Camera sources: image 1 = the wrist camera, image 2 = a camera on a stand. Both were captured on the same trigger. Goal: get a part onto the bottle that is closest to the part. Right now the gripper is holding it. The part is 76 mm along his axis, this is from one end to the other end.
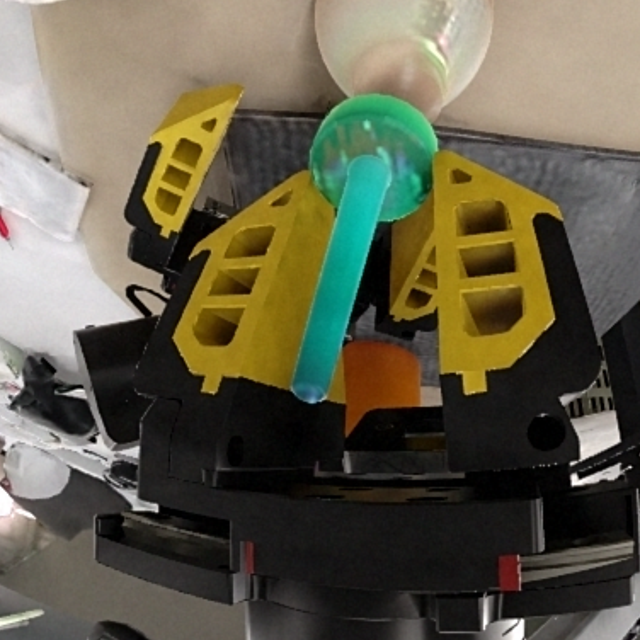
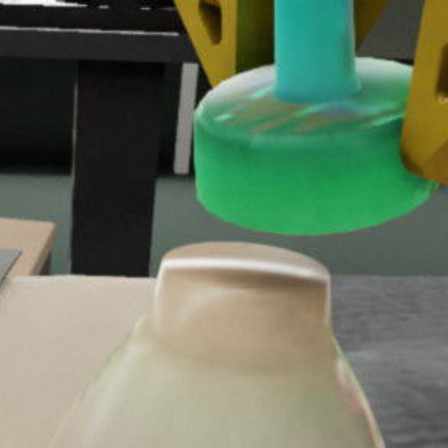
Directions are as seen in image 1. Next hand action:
Tilt the part's tail end 6 deg right and 12 deg away from the camera, pivoting on its leading end. Move the part 5 mm right and 7 mm towards the camera. Then push it straight on.
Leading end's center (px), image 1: (377, 148)
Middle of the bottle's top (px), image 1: (398, 101)
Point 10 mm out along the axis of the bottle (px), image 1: (397, 124)
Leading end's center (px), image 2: (314, 184)
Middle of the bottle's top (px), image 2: (244, 266)
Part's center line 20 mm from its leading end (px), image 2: (316, 31)
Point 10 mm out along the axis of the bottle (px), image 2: (253, 197)
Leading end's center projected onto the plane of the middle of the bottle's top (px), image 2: (300, 275)
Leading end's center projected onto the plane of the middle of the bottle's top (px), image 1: (380, 119)
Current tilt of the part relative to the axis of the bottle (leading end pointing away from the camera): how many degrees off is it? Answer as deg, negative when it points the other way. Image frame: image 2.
11
